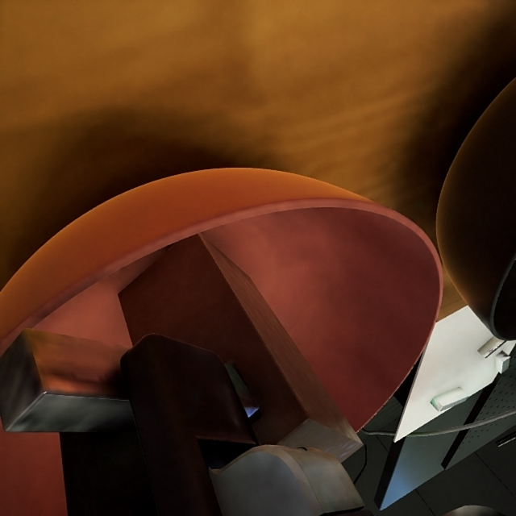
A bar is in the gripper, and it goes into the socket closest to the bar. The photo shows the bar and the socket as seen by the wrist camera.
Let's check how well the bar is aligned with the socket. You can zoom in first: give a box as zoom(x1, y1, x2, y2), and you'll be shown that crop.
zoom(30, 206, 340, 516)
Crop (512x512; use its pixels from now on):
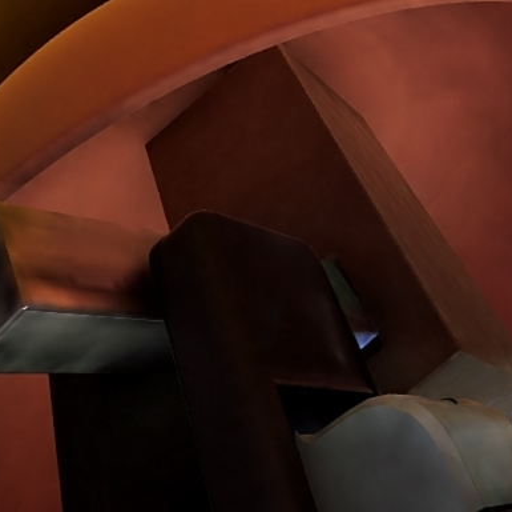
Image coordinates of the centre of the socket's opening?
[323, 323]
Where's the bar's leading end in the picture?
[337, 315]
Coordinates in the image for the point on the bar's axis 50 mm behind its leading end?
[51, 291]
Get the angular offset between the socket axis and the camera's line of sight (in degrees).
36°
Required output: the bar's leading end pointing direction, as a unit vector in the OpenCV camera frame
[0.50, 0.33, 0.80]
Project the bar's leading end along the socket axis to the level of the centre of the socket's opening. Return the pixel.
[349, 320]
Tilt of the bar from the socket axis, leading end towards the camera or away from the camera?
Away
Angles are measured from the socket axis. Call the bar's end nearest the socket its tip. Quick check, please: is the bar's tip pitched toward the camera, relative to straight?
No
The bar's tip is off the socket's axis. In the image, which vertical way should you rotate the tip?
Down
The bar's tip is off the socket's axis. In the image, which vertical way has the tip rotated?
Up
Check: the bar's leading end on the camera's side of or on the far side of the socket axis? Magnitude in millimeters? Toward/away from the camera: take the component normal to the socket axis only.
Camera's side, 4.6 mm
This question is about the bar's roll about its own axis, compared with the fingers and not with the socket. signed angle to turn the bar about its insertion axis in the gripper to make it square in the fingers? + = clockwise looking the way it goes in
+6°
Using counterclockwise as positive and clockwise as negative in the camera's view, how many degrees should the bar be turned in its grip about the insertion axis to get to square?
-6°
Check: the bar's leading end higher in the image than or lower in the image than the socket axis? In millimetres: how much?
Higher, 1.9 mm
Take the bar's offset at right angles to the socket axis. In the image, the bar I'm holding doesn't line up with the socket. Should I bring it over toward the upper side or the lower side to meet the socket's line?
lower
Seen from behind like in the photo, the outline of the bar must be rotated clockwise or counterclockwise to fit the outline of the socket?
clockwise
